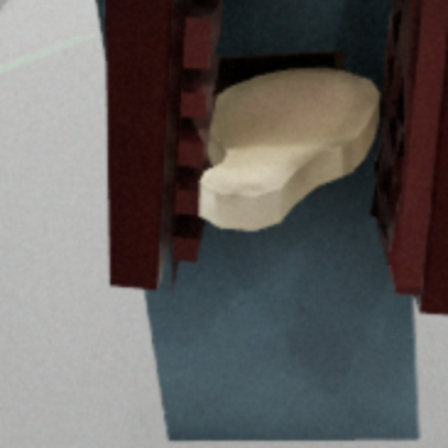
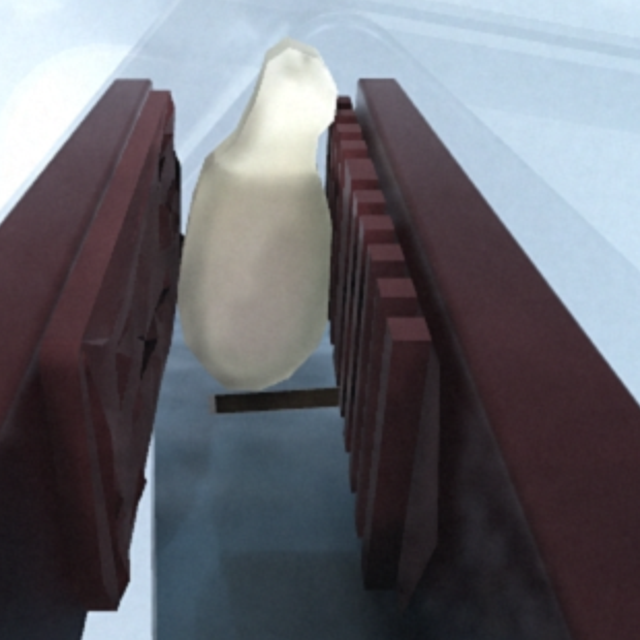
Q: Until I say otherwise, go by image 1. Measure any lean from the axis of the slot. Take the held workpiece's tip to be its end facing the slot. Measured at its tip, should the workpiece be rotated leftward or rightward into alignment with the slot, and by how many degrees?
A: Leftward, 7°
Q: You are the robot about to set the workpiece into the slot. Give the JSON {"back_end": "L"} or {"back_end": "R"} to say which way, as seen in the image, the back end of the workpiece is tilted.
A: {"back_end": "L"}
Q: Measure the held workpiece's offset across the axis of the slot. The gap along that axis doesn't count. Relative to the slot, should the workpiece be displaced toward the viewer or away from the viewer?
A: Away from the viewer
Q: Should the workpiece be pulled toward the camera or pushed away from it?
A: pushed
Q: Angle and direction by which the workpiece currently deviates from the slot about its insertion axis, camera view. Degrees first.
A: 2° counterclockwise
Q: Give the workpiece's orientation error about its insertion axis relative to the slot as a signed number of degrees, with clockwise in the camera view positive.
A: -2°
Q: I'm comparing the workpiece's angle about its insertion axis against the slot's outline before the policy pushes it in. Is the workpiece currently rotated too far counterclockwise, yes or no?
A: Yes.
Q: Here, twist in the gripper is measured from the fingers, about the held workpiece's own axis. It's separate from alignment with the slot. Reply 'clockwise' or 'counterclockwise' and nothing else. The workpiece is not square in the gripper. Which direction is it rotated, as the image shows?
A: counterclockwise
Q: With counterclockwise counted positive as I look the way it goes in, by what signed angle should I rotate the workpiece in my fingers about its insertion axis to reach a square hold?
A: -10°
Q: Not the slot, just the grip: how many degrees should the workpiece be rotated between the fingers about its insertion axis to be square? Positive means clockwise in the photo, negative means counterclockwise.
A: 10°
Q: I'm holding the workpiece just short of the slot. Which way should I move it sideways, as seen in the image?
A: Left.
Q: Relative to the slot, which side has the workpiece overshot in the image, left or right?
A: Right
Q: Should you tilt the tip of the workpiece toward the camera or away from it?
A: toward
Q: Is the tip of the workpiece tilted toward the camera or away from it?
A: away
